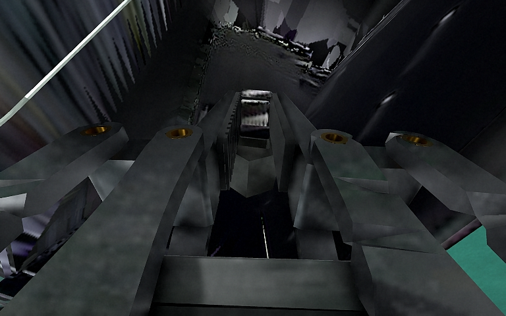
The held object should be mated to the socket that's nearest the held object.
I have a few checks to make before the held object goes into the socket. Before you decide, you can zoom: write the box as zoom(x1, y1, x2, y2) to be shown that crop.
zoom(190, 70, 290, 170)
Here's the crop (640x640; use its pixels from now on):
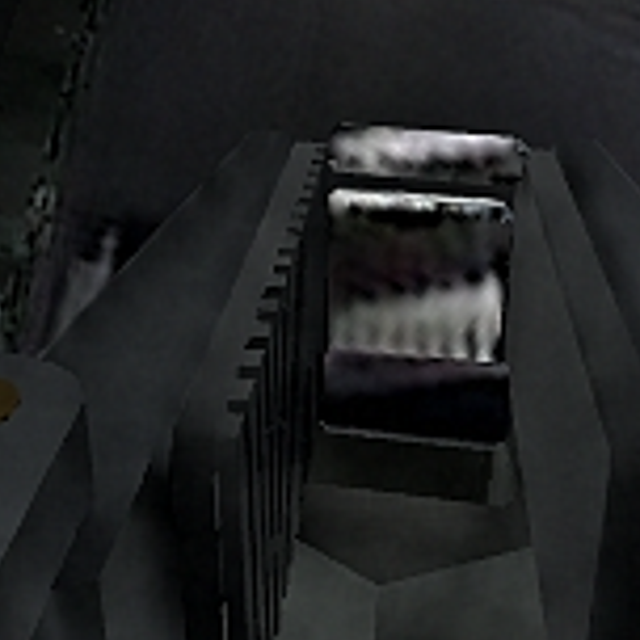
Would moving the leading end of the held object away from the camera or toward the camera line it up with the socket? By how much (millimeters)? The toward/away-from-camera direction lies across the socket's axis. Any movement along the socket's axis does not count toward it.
away, 0.4 mm
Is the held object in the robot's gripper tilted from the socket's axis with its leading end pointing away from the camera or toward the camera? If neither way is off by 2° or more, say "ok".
toward
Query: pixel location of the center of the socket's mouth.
[405, 446]
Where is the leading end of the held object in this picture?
[408, 429]
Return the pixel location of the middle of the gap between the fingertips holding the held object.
[420, 259]
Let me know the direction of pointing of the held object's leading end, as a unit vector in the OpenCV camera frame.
[-0.08, 0.89, 0.45]
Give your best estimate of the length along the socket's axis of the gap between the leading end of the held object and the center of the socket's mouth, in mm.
2.5 mm
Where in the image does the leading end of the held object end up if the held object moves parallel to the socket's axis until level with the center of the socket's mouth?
[406, 448]
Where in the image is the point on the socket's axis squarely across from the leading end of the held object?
[406, 426]
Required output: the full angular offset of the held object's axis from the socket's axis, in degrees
16.5°
